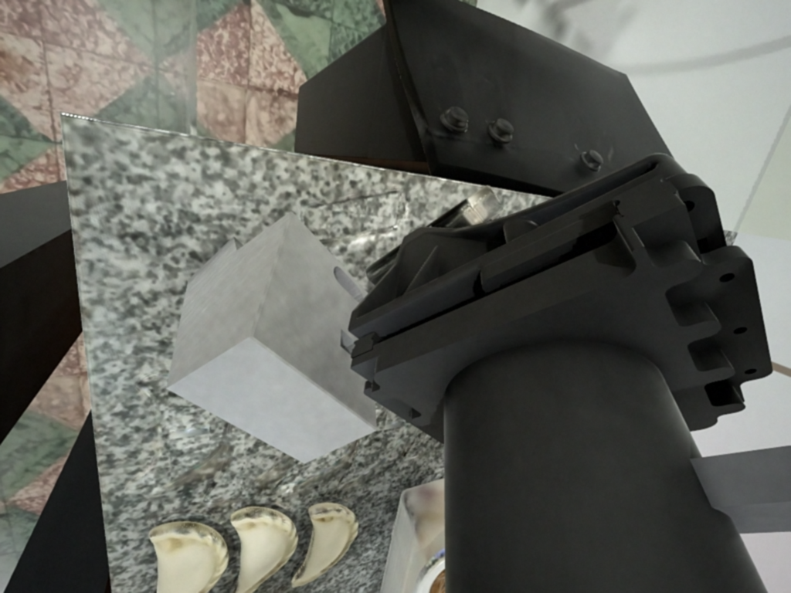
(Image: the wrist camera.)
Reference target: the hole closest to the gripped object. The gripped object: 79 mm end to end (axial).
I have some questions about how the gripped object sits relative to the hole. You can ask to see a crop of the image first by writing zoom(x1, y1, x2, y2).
zoom(300, 150, 540, 390)
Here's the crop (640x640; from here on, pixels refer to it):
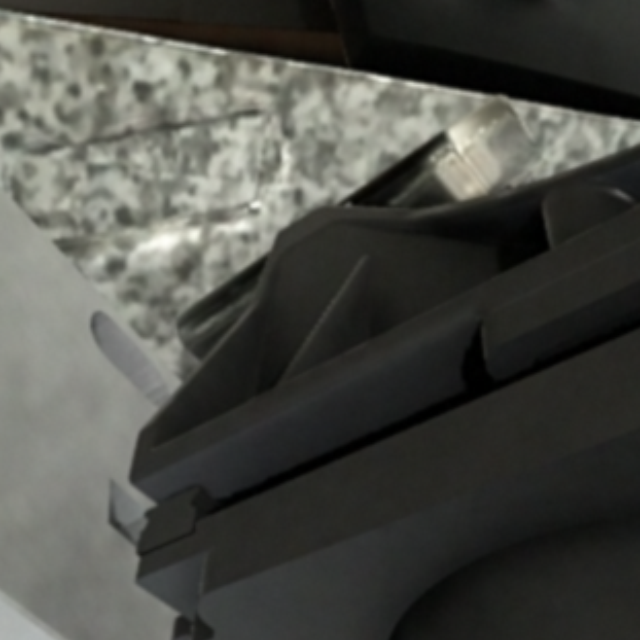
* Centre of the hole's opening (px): (132, 361)
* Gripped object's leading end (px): (208, 356)
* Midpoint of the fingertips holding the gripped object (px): (341, 261)
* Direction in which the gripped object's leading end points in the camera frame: [-0.78, 0.49, 0.38]
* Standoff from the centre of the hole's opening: 13 mm
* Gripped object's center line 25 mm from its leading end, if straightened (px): (306, 298)
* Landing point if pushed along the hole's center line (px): (160, 386)
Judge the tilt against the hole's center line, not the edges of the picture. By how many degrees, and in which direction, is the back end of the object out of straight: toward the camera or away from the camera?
6.2°, toward the camera
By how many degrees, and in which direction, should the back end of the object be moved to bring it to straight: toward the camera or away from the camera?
6.2°, away from the camera
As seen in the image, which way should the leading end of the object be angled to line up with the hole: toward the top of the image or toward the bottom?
top
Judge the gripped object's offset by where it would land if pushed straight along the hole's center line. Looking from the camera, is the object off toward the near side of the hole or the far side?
Far side
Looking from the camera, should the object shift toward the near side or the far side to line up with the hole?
Near side
